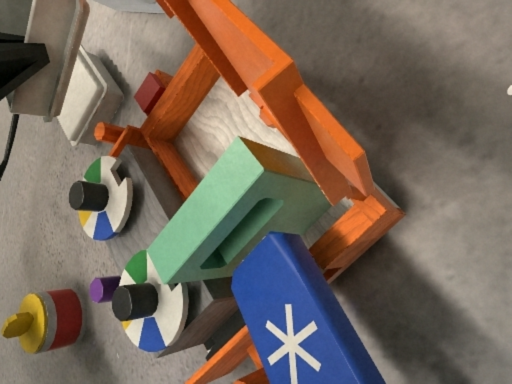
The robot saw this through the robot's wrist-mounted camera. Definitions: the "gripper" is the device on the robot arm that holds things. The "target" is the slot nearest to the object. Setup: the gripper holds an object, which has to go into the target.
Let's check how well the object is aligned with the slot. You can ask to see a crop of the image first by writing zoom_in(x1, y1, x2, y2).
zoom_in(90, 104, 370, 384)
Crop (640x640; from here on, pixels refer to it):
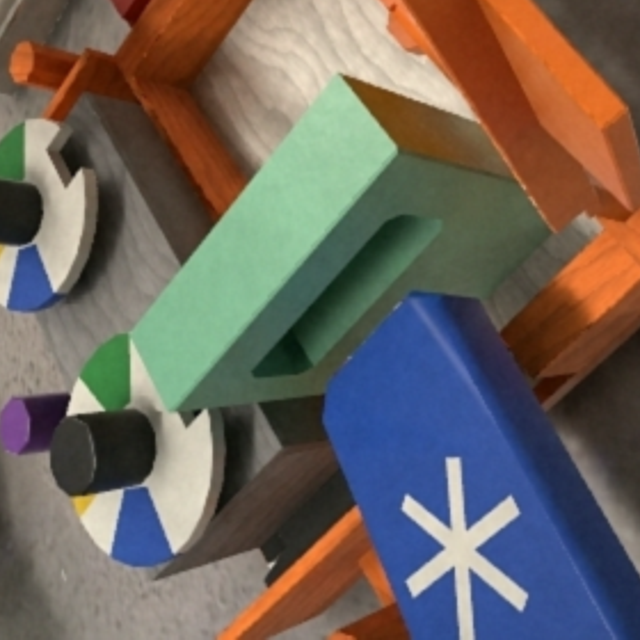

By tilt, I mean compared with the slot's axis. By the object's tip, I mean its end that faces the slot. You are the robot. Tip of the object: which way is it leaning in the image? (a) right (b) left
a

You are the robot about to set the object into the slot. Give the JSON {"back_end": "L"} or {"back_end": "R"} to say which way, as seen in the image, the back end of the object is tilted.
{"back_end": "L"}

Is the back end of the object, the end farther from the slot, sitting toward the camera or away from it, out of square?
Toward the camera

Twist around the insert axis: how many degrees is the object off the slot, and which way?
7°, counterclockwise

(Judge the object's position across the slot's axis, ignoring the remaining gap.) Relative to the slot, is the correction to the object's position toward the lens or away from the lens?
Toward the lens
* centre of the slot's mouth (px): [346, 300]
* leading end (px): [385, 337]
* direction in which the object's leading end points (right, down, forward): [-0.39, -0.72, 0.57]
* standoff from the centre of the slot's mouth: 7.5 mm
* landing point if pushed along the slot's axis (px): [365, 307]
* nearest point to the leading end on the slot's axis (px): [367, 331]
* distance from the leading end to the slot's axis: 8.1 mm
